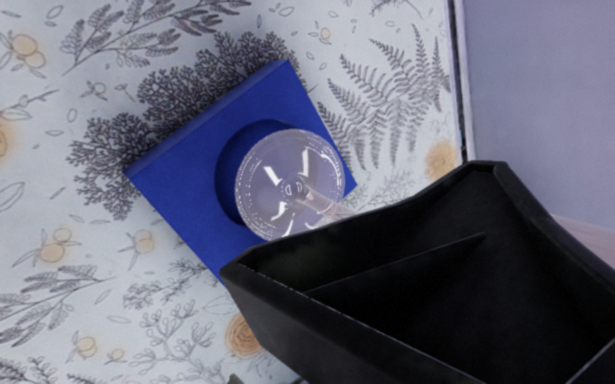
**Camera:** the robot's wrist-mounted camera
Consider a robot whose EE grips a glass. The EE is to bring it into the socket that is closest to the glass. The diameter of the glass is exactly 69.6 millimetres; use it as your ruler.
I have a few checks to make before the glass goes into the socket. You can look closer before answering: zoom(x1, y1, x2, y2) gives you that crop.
zoom(170, 40, 440, 310)
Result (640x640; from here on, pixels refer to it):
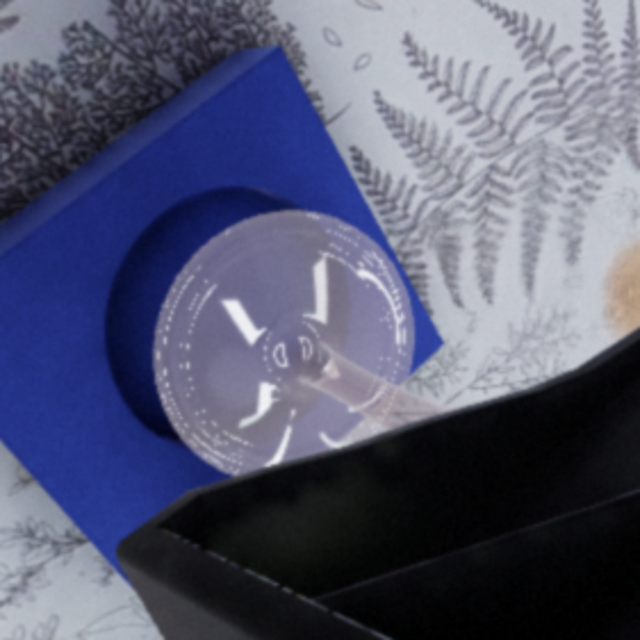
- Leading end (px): x=288, y=348
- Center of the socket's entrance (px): x=235, y=323
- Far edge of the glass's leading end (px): x=397, y=393
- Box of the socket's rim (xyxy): [105, 187, 349, 454]
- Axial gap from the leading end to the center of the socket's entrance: 15 mm
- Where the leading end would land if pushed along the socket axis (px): x=261, y=337

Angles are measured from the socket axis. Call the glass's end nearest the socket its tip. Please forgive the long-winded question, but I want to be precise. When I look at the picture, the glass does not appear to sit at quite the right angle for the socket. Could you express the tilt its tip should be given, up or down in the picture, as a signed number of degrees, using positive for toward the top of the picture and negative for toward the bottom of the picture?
-3.2°

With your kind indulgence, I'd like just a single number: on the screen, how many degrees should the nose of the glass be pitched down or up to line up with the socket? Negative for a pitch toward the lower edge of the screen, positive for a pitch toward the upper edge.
-3.2°

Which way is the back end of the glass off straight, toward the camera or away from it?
Toward the camera, by 7.7°.

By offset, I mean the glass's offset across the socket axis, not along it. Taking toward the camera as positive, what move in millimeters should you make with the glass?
9 mm
